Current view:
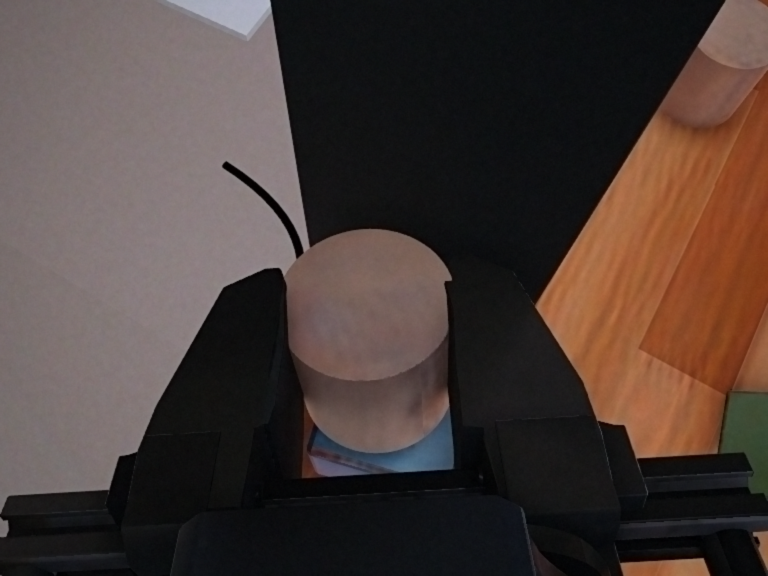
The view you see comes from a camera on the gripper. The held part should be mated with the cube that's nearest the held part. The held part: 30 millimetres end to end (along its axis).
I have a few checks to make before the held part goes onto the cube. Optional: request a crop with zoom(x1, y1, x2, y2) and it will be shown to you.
zoom(100, 146, 530, 576)
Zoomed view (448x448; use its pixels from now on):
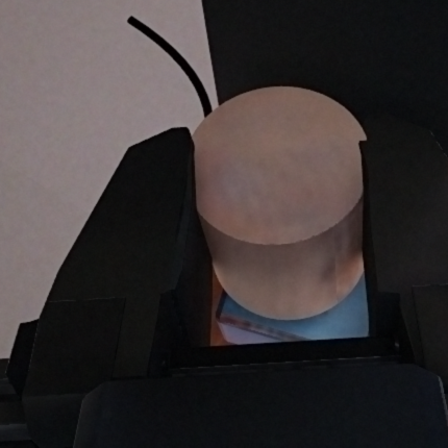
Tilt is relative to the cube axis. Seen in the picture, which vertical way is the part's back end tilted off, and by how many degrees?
Up, 12°
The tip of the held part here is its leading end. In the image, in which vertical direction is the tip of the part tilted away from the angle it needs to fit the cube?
Down
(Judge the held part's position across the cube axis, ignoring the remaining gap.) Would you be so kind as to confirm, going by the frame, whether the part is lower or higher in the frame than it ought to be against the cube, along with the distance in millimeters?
Higher, 2.3 mm
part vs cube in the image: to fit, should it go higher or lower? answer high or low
low
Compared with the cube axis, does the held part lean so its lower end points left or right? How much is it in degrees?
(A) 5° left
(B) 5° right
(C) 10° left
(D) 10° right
B
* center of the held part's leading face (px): x=289, y=246
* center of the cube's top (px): x=310, y=266
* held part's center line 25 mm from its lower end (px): x=279, y=175
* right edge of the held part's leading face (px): x=368, y=243
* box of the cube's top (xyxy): [211, 175, 403, 364]
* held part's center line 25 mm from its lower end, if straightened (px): x=293, y=205
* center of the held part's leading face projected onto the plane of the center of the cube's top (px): x=289, y=254
